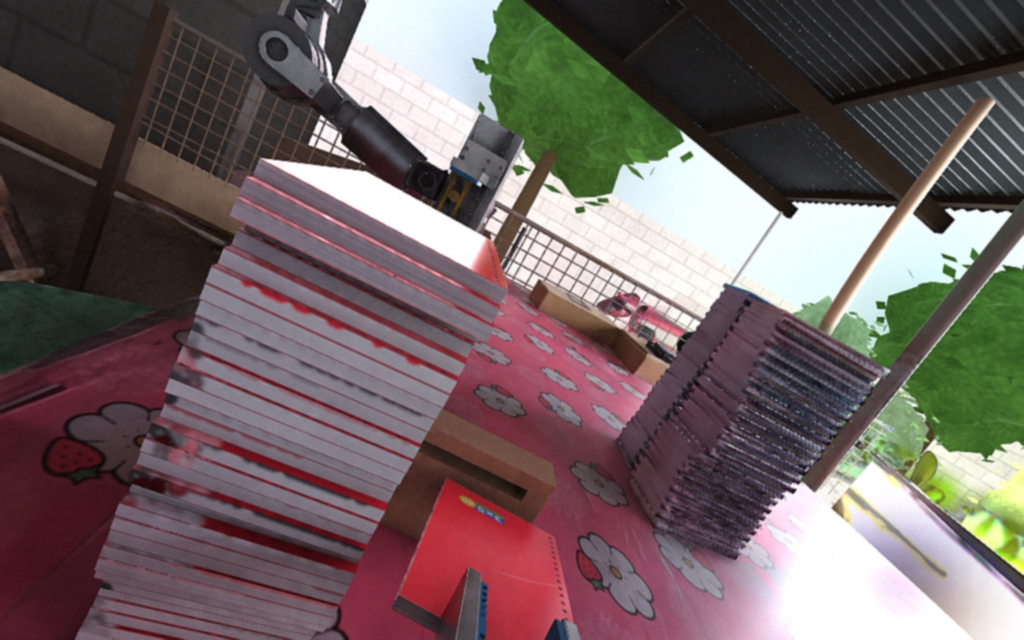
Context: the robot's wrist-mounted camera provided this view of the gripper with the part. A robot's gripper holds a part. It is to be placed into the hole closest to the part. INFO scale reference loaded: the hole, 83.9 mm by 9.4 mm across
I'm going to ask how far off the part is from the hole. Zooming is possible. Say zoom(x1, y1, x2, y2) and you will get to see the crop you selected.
zoom(310, 340, 610, 640)
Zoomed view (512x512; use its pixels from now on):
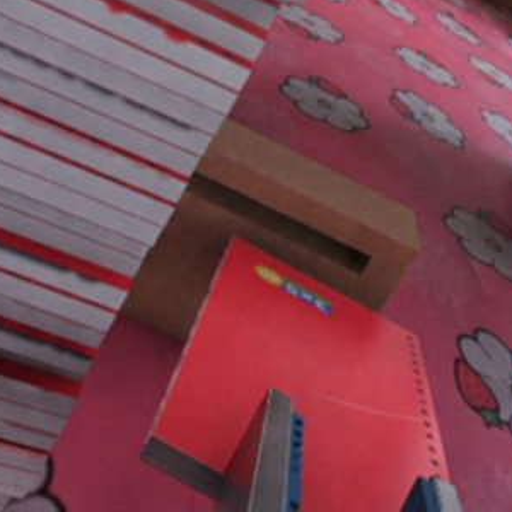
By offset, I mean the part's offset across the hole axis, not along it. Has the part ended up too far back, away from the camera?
Yes
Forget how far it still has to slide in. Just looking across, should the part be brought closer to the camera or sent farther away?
closer
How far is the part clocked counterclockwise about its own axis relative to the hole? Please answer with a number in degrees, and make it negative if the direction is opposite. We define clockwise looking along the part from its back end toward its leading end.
+0.2
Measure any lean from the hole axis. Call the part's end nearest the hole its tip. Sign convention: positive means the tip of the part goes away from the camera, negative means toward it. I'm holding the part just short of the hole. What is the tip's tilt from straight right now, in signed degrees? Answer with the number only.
15.2
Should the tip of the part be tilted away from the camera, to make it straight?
No
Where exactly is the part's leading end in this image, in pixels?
(321, 292)
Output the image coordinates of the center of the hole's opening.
(274, 221)
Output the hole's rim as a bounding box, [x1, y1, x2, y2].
[174, 166, 372, 274]
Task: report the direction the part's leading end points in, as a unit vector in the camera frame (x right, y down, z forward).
[-0.01, 0.02, 1.00]
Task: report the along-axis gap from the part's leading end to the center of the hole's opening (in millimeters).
18.6 mm
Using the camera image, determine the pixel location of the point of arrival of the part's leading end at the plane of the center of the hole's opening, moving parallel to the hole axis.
(322, 262)
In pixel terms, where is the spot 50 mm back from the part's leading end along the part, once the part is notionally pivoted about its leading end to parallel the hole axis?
(316, 395)
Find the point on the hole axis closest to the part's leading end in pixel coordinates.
(270, 249)
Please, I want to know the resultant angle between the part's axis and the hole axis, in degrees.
15.3°
